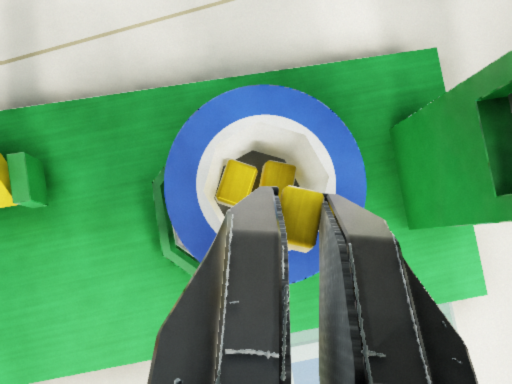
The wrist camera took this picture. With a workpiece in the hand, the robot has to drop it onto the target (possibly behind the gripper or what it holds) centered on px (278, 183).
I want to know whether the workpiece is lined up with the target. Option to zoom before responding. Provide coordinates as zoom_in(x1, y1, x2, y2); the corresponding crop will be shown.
zoom_in(180, 130, 410, 360)
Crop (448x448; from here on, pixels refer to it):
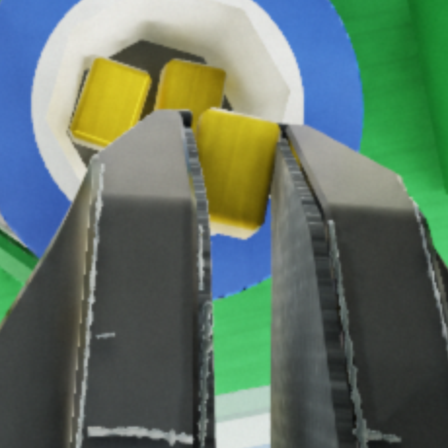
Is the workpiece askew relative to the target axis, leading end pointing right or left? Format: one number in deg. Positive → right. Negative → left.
4
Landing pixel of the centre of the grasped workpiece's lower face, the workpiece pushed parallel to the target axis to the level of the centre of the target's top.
[192, 190]
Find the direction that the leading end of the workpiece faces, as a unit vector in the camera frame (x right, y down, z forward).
[-0.02, 0.23, 0.97]
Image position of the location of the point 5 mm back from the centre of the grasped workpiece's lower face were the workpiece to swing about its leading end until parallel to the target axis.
[233, 179]
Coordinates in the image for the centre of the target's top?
[191, 103]
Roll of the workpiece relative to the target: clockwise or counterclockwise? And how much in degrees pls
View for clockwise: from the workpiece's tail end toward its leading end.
clockwise, 2°
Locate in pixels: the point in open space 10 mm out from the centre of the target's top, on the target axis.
[202, 94]
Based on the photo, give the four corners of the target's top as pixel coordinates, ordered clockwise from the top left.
[167, 55], [230, 67], [215, 153], [152, 141]
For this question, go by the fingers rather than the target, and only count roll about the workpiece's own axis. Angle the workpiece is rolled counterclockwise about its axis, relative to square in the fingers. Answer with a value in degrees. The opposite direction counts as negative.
-9
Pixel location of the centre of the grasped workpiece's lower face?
[225, 181]
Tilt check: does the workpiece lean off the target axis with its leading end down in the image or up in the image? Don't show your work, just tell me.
down
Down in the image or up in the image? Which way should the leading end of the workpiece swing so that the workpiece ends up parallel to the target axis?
up
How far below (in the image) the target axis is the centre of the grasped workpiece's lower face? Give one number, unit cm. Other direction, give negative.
1.09
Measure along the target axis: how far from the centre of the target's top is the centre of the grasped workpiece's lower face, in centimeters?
Hard to tell when looking along the axis: probably 1.70 to 3.20 cm. A side view would settle it.
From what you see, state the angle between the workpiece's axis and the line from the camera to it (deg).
11°
